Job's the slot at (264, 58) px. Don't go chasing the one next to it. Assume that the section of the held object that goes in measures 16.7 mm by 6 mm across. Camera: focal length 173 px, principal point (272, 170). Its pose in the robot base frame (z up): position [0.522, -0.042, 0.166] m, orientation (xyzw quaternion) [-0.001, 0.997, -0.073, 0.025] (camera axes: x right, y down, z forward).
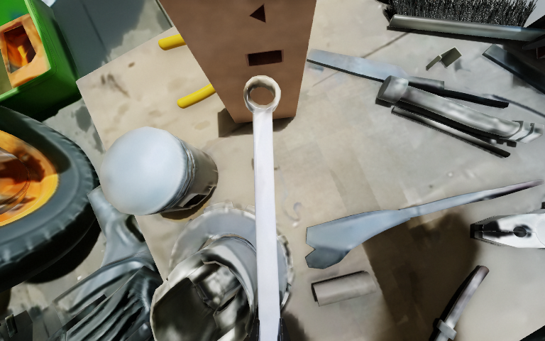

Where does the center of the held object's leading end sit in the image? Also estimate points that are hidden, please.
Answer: (261, 78)
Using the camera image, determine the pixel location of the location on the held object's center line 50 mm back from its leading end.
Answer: (264, 187)
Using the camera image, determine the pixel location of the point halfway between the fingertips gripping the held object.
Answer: (269, 317)
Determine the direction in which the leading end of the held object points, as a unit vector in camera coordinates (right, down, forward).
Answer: [-0.03, -1.00, 0.09]
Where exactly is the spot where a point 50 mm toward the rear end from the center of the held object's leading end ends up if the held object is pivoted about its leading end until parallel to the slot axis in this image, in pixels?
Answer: (272, 186)
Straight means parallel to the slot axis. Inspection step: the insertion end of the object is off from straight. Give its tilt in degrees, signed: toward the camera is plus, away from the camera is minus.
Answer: 3°
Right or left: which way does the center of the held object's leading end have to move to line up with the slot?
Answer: right
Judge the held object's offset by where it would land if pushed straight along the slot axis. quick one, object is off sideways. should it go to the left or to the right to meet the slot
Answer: to the right
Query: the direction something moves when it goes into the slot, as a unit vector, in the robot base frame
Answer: [0.10, -0.99, 0.00]
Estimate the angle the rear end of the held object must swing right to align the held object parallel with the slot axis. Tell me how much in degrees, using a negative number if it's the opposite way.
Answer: 4
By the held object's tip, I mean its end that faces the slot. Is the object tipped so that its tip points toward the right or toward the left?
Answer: Its tip points toward the right.
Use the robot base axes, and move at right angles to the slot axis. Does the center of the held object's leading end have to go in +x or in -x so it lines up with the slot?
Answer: -x
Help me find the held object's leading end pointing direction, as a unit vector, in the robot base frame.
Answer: [0.04, -1.00, 0.05]
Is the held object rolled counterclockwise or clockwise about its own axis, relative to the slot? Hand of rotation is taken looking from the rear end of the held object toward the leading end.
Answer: clockwise
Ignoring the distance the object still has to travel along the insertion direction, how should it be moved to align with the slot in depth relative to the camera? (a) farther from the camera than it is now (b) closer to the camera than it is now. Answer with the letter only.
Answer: a
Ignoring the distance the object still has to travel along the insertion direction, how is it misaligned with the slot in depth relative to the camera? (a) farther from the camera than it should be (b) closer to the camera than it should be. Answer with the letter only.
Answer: b
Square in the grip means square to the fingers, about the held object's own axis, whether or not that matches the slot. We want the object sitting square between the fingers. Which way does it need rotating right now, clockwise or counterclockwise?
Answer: It needs rotating counterclockwise, by 8°.
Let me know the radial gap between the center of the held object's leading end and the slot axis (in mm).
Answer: 13.9 mm
